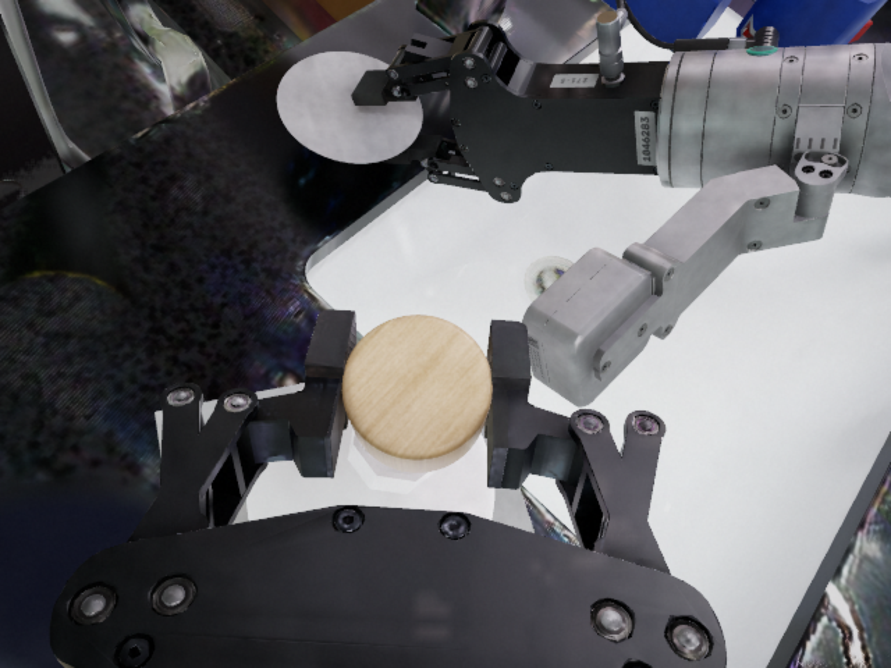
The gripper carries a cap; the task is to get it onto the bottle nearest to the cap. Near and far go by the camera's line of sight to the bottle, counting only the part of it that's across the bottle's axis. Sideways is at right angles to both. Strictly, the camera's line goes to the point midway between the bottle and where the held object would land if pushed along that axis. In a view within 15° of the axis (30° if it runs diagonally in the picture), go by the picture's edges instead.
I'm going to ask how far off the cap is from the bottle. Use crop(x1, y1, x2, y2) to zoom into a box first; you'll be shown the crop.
crop(300, 320, 510, 530)
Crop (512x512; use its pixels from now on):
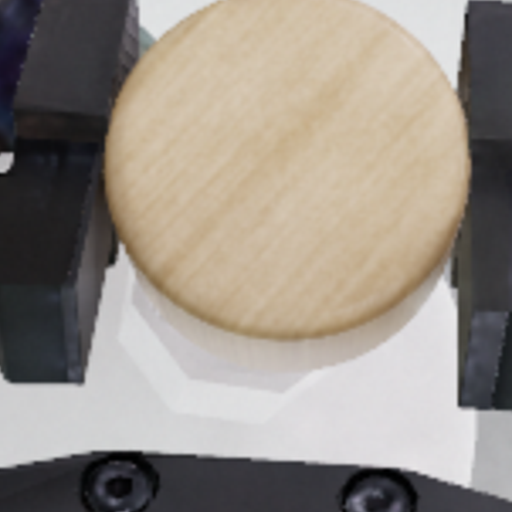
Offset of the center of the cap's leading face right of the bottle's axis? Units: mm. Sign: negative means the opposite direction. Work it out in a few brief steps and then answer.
Lower end at (289, 205), bottle at (250, 275)
Gap along the axis ≈ 21.2 mm
Pushed straight on, it lands at (251, 277)
Its miss has a component of 1.7 px right
Scale that way ≈ 9.95 px/mm
Offset = 1.7 / 9.95 = 0.2 mm
=> 0.2
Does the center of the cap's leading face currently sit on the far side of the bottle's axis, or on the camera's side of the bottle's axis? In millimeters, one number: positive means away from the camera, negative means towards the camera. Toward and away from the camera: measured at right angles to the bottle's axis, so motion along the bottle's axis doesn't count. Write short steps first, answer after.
Lower end at (289, 205), bottle at (250, 275)
Gap along the axis ≈ 21.2 mm
Pushed straight on, it lands at (251, 277)
Its miss has a component of 2.0 px towards the camera
Scale that way ≈ 9.46 px/mm
Offset = 2.0 / 9.46 = 0.2 mm
=> -0.2
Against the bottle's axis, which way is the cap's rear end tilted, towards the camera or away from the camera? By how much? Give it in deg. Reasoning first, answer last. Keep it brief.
Lower end at (289, 205)
10 mm back along its center line: (288, 174)
If it were straight, that would be at (311, 165)
The difference has a component of 17.6 px towards the camera
At about 10.91 px/mm, that's 17.6 / 10.91 = 1.6 mm
Its rear end leans asin(1.6 / 10) = 9° that way, so its lower end points away from the camera
=> towards, 9 degrees
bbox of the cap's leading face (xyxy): [122, 49, 456, 373]
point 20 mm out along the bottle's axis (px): (286, 207)
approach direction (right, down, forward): [-0.22, 0.43, 0.88]
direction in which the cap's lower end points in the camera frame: [-0.03, 0.36, 0.93]
